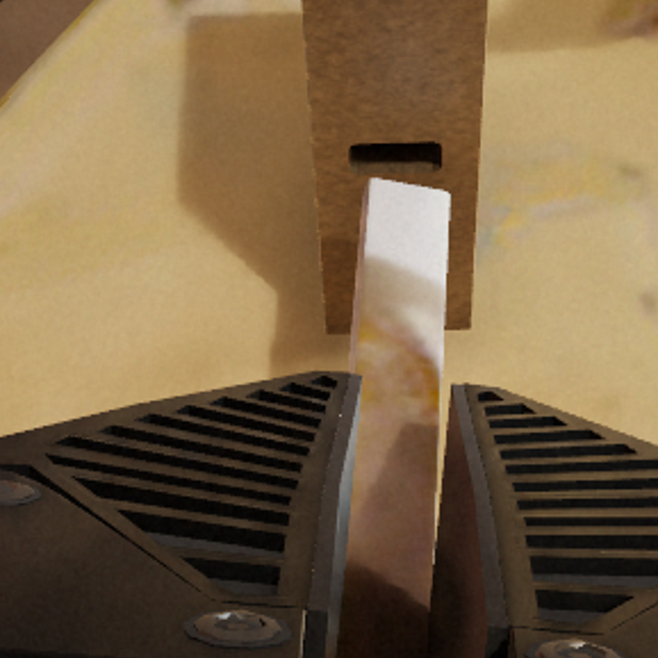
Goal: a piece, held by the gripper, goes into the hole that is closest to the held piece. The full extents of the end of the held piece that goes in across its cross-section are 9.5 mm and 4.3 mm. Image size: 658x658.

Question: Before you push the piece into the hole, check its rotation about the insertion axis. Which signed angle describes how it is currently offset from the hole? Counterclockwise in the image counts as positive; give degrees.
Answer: -12.6°

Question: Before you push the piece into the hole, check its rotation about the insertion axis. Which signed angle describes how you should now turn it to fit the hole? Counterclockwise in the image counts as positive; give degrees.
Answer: +12.6°

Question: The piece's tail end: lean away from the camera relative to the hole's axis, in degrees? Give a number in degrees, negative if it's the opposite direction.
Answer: -1.4

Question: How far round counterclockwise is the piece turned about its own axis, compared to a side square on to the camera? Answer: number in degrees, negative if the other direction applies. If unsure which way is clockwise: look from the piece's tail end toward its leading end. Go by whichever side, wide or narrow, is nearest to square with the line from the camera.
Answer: -10.5

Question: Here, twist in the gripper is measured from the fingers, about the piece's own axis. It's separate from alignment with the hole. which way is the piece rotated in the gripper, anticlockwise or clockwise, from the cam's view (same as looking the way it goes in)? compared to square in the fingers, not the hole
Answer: clockwise

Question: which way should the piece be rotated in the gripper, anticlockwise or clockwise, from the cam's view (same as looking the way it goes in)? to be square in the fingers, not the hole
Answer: anticlockwise

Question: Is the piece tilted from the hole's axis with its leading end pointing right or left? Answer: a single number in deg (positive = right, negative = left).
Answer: 4.8

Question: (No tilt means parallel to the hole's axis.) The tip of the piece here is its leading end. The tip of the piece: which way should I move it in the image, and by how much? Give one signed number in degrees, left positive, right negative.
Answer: 4.8°

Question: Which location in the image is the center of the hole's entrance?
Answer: [395, 158]

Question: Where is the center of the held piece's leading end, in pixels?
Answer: [406, 196]

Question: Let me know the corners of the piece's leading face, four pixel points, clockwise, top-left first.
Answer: [368, 176], [451, 191], [442, 214], [361, 200]

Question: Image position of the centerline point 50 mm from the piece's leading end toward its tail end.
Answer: [381, 615]

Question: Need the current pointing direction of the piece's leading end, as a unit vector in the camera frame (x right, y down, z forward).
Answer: [0.03, -0.79, 0.62]

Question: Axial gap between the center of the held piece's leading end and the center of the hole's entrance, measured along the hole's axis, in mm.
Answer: 7.2 mm

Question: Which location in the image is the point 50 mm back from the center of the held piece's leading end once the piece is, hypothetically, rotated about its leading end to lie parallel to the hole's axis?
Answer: [427, 620]

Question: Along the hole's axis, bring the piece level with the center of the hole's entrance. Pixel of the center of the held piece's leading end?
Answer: [403, 146]

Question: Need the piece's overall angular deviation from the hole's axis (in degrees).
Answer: 5.0°
